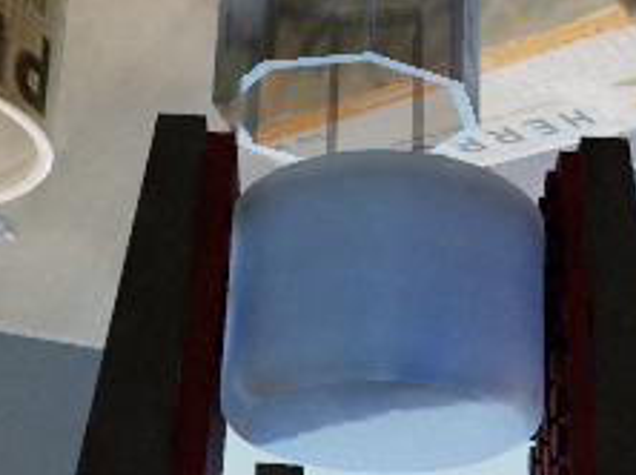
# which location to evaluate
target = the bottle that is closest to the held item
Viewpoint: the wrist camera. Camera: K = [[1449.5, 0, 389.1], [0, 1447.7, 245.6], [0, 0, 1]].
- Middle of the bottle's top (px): [347, 117]
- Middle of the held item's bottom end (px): [387, 222]
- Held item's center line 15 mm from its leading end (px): [383, 357]
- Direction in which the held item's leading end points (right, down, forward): [0.03, -0.89, 0.45]
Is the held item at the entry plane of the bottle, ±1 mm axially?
No
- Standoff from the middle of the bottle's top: 0.8 cm
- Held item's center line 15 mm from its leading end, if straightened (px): [383, 362]
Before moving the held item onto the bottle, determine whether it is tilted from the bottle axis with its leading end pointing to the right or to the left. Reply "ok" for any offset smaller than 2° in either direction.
ok
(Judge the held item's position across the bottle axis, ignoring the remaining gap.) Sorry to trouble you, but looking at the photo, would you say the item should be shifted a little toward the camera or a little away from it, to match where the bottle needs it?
toward
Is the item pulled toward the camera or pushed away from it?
pushed
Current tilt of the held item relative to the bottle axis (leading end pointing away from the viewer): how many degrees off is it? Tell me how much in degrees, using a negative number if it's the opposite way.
5.5
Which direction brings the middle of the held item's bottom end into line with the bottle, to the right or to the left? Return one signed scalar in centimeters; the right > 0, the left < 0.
-0.4
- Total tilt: 5.5°
